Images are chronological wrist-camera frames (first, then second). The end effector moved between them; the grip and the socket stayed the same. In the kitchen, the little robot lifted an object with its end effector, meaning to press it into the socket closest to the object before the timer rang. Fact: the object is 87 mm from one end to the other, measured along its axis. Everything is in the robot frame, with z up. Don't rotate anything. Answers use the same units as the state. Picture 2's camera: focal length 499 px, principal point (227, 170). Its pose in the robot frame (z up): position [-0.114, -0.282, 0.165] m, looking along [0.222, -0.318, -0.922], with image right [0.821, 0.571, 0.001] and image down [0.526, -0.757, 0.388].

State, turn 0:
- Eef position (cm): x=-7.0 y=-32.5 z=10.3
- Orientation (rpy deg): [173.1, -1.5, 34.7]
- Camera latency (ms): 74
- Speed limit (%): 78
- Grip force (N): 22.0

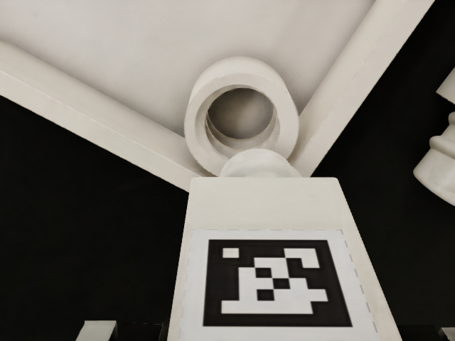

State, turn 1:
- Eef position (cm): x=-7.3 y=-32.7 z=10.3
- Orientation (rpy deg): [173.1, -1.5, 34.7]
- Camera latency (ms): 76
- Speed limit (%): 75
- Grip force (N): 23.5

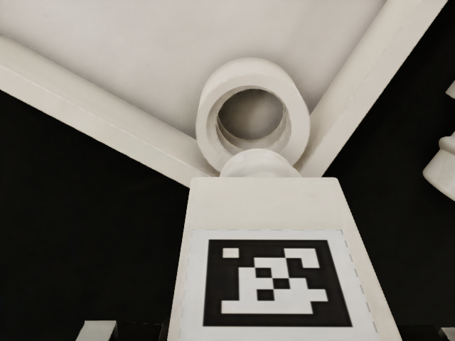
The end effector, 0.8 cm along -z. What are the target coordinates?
x=-7.3 y=-32.7 z=9.5
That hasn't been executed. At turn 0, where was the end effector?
x=-7.0 y=-32.5 z=10.3
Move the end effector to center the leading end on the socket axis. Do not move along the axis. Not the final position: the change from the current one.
x=-0.7 y=0.8 z=0.0
